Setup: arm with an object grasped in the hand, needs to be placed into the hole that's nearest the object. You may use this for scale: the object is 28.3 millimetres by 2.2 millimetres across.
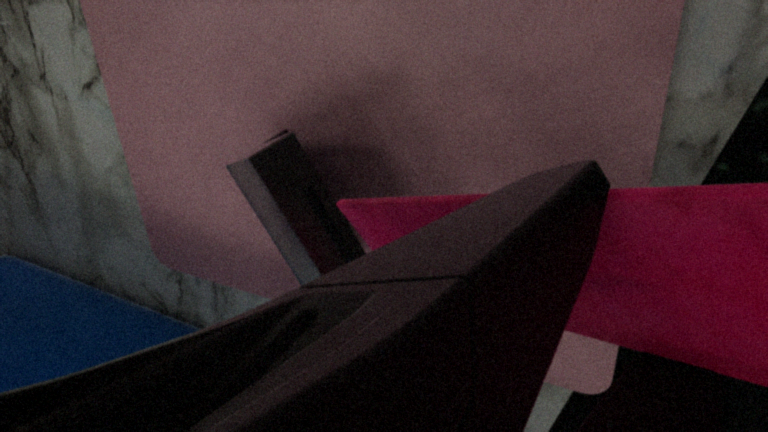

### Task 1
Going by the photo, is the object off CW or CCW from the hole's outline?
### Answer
It's off 8° CCW.
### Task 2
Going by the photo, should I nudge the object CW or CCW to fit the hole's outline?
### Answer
Nudge it 8° CW.
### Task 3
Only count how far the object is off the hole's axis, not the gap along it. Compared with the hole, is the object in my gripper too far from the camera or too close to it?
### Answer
It's too far from the camera.
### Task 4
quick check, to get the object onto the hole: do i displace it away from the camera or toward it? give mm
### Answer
toward the camera, 3 mm
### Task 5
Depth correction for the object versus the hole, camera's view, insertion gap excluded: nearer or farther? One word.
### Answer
nearer
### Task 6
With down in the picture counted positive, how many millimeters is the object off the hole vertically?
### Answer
2 mm
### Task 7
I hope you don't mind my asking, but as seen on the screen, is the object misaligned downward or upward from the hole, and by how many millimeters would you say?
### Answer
Downward, 2 mm
